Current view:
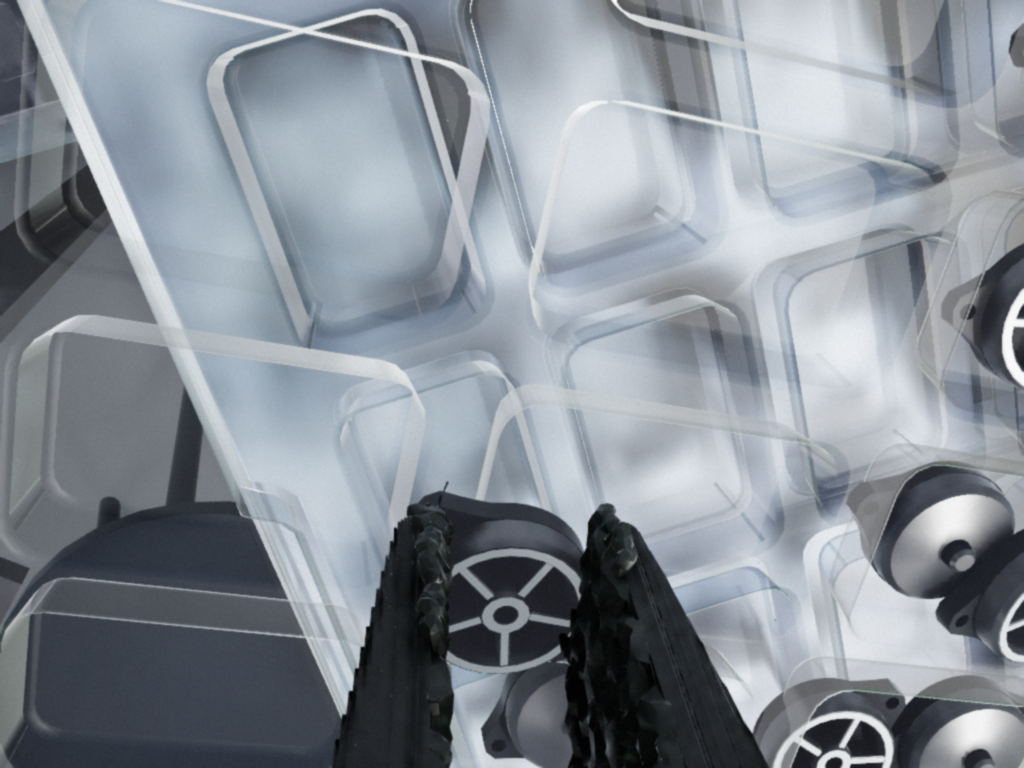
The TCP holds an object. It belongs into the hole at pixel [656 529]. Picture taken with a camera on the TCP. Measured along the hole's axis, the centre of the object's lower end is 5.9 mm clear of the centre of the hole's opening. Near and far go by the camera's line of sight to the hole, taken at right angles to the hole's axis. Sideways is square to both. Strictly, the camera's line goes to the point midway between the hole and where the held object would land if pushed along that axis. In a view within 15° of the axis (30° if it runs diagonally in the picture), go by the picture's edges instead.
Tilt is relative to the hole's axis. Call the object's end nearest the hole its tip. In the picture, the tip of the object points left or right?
right
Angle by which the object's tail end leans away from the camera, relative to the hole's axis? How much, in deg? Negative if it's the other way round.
+8
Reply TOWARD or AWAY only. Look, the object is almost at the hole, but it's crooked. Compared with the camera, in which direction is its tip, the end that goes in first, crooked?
TOWARD
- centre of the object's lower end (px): (499, 572)
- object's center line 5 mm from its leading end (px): (504, 604)
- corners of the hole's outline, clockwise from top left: (507, 399), (854, 451), (784, 640), (458, 606)
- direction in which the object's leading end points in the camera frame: [-0.11, -0.51, 0.85]
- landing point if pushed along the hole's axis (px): (492, 544)
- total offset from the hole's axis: 19.4 mm
